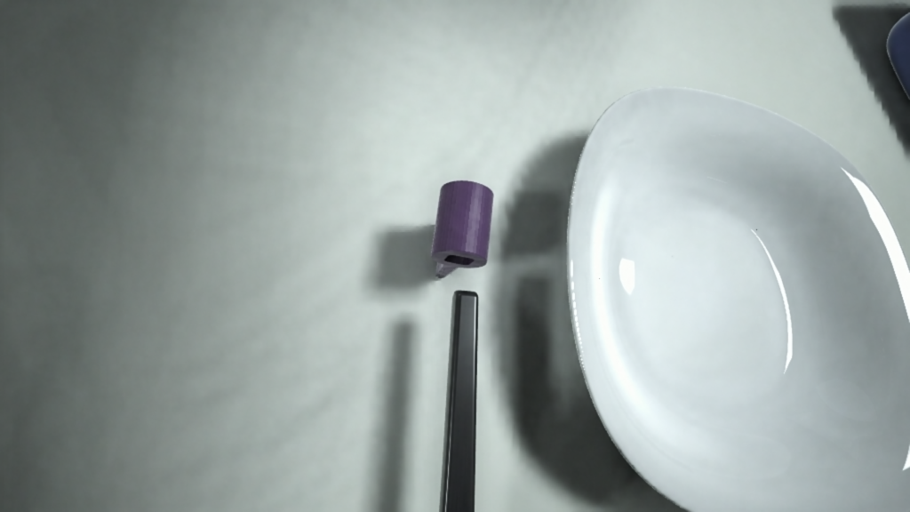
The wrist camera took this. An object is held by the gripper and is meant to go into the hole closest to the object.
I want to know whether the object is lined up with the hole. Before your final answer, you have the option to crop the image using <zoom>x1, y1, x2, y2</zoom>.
<zoom>390, 240, 540, 390</zoom>
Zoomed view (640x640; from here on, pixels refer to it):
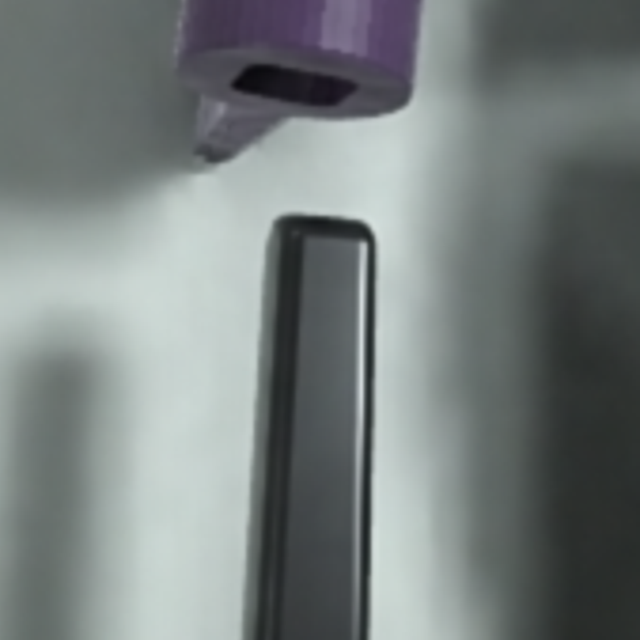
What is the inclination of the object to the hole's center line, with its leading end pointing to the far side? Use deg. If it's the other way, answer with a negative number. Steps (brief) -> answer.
If it were straight, the object would be seen about 78° from end-on
It's seen about 79° from end-on
Its back end leans 79 - 78 = 1° to the far side, so its leading end points to the near side
Final answer: -1
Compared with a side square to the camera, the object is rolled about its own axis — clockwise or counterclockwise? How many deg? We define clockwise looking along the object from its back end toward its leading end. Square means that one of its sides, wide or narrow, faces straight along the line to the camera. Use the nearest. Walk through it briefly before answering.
Across its leading end, its midline runs from (273, 212) to (369, 221)
Square to the camera, that would run from (272, 214) to (370, 219)
So it's rolled about 13° clockwise
Final answer: 13 degrees clockwise
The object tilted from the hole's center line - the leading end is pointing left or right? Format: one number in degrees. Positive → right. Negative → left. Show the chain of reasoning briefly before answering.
Leading end at (321, 217)
30 mm back along its center line: (306, 557)
If it were straight, that would be at (283, 555)
The difference has a component of 22.5 px right
At about 11.53 px/mm, that's 22.5 / 11.53 = 2.0 mm
Its back end leans asin(2.0 / 30) = 4° that way, so its leading end points left
Final answer: -4
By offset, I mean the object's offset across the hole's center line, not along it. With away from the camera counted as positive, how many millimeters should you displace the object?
-2.9 mm
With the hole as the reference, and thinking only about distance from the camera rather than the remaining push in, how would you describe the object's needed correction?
Closer to the camera
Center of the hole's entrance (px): (293, 86)
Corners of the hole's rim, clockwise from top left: (251, 60), (365, 82), (331, 109), (224, 89)
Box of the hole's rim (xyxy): [224, 60, 365, 109]
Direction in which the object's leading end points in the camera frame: [0.05, -0.96, 0.27]
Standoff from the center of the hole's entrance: 11.3 mm
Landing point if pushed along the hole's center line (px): (334, 99)
